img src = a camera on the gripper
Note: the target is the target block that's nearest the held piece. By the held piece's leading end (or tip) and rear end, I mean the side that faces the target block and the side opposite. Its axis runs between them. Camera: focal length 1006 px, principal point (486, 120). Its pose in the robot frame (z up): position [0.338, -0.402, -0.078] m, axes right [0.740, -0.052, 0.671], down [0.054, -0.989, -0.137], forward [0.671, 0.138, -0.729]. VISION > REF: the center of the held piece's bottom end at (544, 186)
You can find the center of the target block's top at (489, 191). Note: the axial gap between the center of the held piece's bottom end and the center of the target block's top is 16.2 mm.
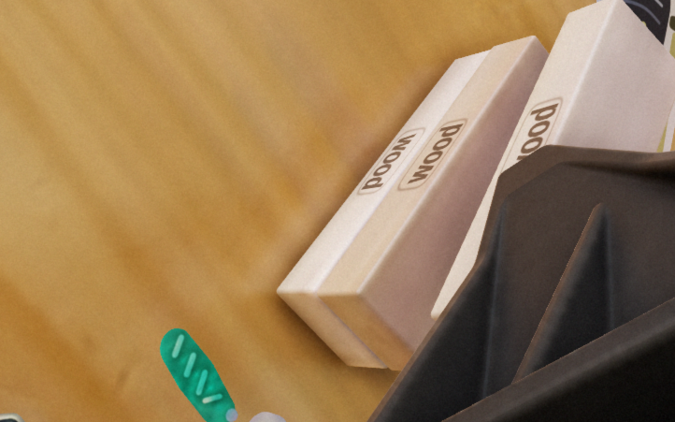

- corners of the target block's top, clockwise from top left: (535, 30), (595, 111), (435, 378), (353, 293)
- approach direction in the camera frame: [-0.67, 0.14, 0.73]
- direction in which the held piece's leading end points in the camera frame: [-0.66, 0.20, 0.72]
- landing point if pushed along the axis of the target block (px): (489, 193)
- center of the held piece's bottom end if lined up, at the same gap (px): (544, 184)
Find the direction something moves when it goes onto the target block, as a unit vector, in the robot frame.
[0.00, 0.00, -1.00]
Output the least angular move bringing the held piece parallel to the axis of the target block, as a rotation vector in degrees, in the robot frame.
[4, 0, 0]
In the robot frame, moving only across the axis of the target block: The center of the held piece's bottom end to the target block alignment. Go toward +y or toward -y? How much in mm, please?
0 mm
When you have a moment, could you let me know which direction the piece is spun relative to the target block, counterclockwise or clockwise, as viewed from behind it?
Counterclockwise
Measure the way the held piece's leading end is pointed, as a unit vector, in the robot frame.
[0.01, -0.06, -1.00]
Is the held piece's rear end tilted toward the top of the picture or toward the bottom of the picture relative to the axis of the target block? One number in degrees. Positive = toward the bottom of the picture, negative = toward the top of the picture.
-4
